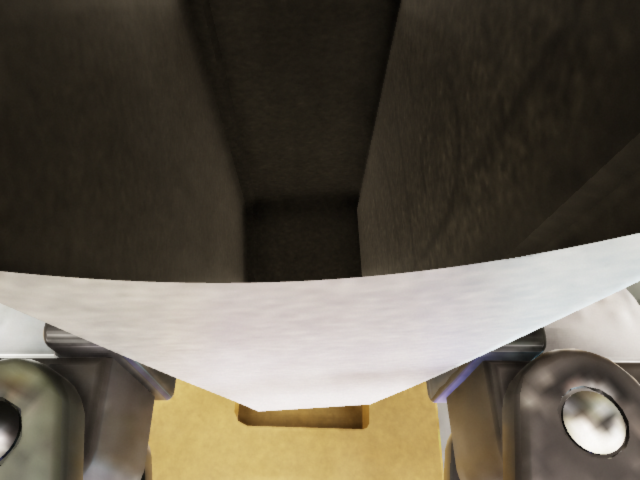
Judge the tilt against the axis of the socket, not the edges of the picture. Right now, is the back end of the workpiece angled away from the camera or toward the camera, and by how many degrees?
Toward the camera, 9 degrees

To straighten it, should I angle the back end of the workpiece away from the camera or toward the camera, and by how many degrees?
Away from the camera, 9 degrees

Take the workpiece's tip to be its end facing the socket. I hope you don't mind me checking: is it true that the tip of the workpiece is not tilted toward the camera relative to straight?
Yes

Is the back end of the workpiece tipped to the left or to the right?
left

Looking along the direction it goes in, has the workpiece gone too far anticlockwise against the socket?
Yes

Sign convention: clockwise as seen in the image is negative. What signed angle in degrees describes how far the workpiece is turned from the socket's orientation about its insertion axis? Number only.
5

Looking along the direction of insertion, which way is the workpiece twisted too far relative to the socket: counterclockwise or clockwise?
counterclockwise
